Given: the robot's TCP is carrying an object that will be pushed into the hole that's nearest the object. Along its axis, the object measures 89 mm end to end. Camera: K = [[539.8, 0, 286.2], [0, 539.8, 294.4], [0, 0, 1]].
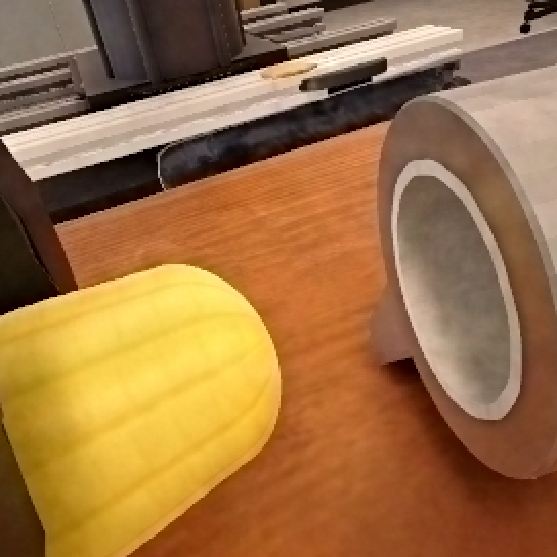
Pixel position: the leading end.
[269, 335]
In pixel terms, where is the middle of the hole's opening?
[443, 290]
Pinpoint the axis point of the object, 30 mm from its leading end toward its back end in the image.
[63, 432]
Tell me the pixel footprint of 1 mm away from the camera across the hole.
2.6
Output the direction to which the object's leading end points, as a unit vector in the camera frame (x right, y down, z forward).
[0.90, -0.42, 0.14]
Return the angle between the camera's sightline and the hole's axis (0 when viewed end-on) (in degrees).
68.7 degrees
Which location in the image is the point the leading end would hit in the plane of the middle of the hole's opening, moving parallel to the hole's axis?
[444, 287]
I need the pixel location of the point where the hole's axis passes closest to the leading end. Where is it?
[269, 337]
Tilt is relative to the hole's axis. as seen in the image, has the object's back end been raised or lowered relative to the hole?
it's been lowered.
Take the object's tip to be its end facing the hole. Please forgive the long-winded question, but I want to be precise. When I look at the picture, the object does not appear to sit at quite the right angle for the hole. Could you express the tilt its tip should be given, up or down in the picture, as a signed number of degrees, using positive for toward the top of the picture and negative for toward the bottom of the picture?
-10.2°
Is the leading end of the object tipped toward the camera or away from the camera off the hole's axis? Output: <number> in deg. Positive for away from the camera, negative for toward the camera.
+2.0
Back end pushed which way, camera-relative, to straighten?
Away from the camera.
